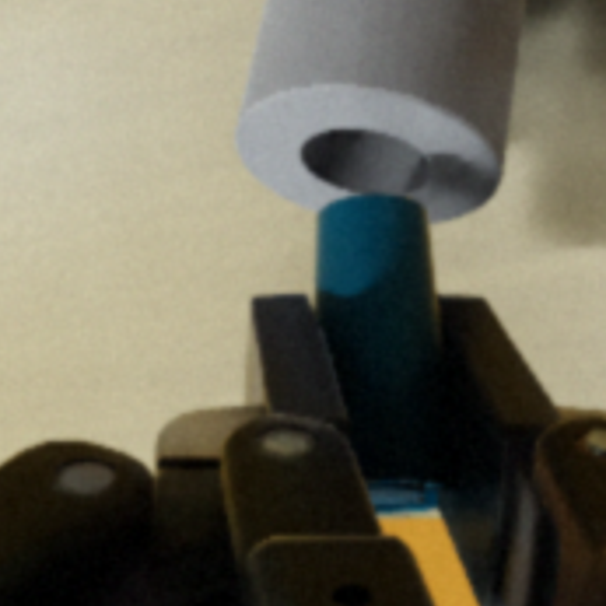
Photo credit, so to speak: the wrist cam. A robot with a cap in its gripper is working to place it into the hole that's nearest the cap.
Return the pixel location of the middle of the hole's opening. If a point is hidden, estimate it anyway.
(365, 163)

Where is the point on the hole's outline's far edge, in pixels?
(360, 194)

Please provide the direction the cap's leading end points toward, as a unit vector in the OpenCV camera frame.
[0.02, -0.92, 0.40]

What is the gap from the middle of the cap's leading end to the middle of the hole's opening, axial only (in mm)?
9 mm

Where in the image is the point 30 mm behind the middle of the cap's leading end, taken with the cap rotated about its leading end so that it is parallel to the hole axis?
(331, 443)

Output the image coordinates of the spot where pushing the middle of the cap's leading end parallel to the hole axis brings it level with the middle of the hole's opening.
(382, 151)

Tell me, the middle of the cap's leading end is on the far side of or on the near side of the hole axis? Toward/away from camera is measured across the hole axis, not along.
Near side

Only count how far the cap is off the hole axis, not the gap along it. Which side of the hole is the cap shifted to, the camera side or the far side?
The camera side, 4 mm.

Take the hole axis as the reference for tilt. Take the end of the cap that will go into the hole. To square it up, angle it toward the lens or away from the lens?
Away from the lens

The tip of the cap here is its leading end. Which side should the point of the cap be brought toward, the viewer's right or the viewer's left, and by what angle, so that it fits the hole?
The viewer's right, 11°

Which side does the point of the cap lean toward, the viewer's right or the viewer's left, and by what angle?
The viewer's left, 11°
